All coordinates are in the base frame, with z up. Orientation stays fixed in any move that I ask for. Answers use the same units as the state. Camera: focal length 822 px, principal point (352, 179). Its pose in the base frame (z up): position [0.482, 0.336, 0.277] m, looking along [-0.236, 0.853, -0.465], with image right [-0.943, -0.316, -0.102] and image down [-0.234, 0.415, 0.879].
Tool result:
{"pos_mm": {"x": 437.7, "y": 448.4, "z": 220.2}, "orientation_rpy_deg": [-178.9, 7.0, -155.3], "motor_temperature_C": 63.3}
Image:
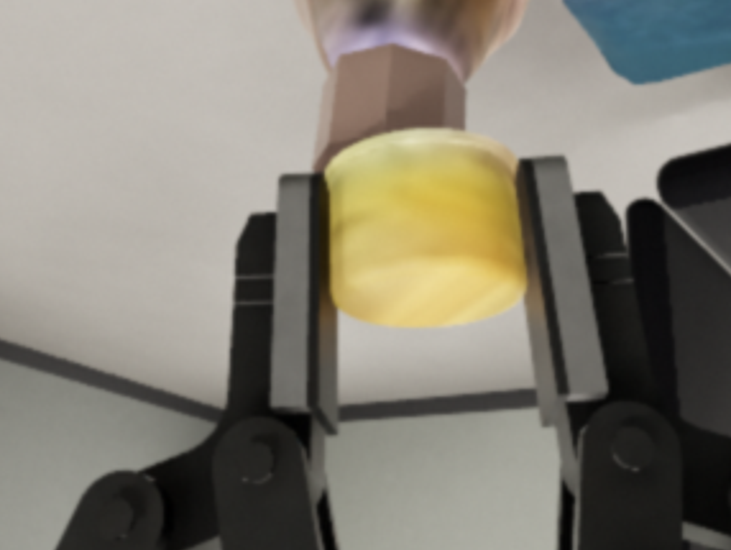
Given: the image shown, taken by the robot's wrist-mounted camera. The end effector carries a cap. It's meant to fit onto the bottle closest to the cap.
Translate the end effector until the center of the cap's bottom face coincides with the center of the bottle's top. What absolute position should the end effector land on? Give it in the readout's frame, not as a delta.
{"x": 441.1, "y": 456.7, "z": 216.7}

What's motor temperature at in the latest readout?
63.3 C

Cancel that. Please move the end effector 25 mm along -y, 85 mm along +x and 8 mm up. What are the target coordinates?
{"x": 522.7, "y": 423.4, "z": 228.2}
